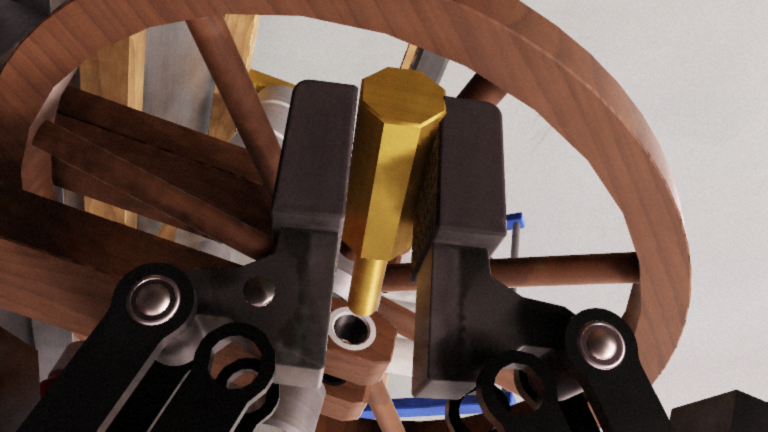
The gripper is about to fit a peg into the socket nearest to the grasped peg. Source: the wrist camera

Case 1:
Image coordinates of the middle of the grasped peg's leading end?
[361, 306]
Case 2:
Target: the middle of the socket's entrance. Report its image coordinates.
[351, 328]
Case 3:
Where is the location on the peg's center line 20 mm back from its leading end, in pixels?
[376, 232]
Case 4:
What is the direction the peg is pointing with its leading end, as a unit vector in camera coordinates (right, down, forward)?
[-0.13, 0.64, 0.76]
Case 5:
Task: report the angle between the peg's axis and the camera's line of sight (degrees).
32.5
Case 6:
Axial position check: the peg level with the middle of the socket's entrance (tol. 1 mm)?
No
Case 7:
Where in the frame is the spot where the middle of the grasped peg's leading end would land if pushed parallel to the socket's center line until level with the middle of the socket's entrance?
[352, 330]
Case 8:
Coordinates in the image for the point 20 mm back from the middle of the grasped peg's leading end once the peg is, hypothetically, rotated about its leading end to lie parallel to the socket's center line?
[394, 227]
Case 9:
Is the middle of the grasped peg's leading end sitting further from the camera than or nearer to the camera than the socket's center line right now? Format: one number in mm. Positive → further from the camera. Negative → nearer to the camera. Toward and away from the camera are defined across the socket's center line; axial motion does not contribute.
-0.3
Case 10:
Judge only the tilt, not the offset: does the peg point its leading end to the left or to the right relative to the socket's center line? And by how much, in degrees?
5.9° right
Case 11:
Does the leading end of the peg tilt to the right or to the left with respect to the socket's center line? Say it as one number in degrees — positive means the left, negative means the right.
-5.9
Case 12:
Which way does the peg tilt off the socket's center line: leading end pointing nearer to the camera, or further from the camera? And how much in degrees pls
6.4° further
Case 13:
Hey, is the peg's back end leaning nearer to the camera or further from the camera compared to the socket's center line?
Nearer
